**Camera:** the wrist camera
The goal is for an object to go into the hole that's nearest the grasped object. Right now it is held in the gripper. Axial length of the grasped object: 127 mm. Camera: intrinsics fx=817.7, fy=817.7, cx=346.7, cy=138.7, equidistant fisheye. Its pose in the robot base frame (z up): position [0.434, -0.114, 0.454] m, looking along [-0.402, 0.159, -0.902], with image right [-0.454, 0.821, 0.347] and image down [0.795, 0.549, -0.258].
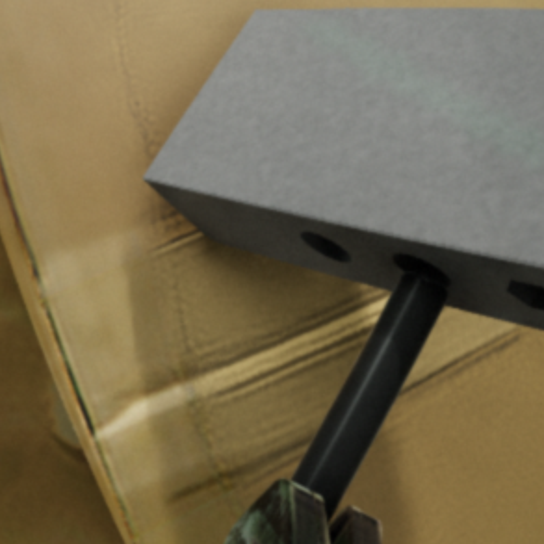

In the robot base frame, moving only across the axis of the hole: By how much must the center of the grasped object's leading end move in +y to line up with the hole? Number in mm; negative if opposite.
-2
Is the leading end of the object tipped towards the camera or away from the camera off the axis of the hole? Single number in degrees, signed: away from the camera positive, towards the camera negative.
-3
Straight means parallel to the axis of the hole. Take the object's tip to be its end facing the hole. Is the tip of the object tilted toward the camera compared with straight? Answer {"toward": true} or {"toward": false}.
{"toward": true}
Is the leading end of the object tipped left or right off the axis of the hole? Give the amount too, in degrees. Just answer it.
Right, 1°
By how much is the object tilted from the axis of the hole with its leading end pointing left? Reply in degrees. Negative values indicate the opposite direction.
-1
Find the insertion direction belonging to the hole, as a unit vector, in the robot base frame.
[-1.00, 0.00, 0.00]
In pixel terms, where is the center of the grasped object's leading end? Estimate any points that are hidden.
[428, 280]
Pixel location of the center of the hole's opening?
[421, 270]
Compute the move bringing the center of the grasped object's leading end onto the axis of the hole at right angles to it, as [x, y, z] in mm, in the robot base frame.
[0.0, -2.5, 0.8]
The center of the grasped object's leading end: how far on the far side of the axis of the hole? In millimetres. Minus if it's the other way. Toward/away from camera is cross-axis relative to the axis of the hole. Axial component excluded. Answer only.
2
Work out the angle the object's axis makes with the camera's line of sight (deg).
76°
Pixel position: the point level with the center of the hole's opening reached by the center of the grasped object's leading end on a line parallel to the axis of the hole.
[429, 277]
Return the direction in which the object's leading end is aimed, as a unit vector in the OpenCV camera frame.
[0.47, -0.81, 0.34]
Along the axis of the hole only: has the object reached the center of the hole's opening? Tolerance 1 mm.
Yes
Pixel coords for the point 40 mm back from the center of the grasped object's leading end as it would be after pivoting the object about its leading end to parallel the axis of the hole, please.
[337, 457]
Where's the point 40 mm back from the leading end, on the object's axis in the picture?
[334, 456]
